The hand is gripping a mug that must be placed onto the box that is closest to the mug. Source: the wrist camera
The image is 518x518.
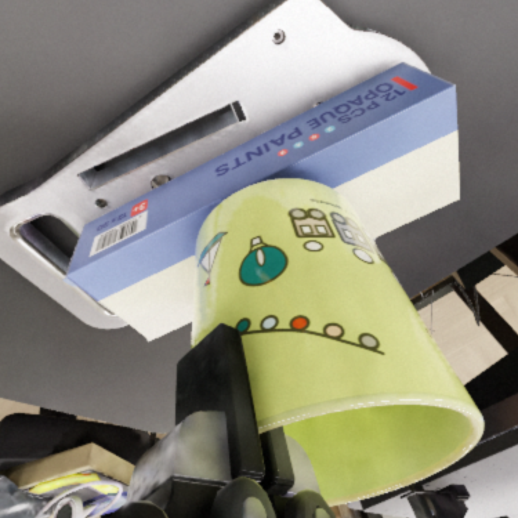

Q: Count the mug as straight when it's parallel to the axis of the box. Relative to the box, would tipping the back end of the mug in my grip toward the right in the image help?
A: Yes
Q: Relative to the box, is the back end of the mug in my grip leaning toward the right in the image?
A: No
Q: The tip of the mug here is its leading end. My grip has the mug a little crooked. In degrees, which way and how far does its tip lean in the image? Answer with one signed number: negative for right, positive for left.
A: -4°
